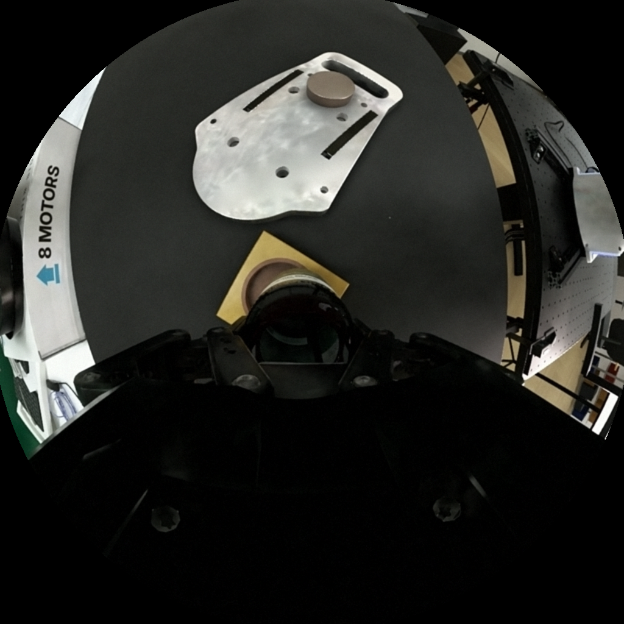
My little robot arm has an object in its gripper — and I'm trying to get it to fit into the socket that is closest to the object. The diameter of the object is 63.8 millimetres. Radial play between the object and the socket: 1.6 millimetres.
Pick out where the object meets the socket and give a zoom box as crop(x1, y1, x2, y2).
crop(180, 220, 390, 430)
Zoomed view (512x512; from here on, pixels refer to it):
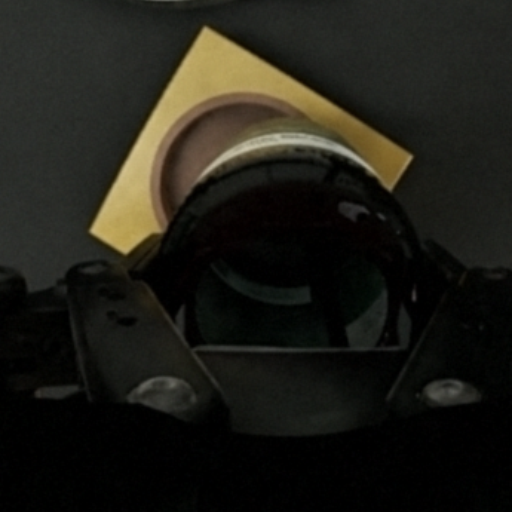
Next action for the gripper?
Tilt the object's back end 5° up in the image, pivoting on its leading end. Shift the object 17.1 mm left and 3.8 mm up in the image. Then push it straight in.
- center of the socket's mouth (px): (243, 188)
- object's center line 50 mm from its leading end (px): (289, 240)
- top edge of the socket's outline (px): (241, 102)
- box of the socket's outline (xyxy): [159, 102, 329, 271]
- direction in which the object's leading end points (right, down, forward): [-0.07, -0.29, 0.96]
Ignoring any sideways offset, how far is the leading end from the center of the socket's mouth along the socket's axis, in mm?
Hard to tell from nearly end-on: roughly 0 to 12 mm. A look from the side would settle it.
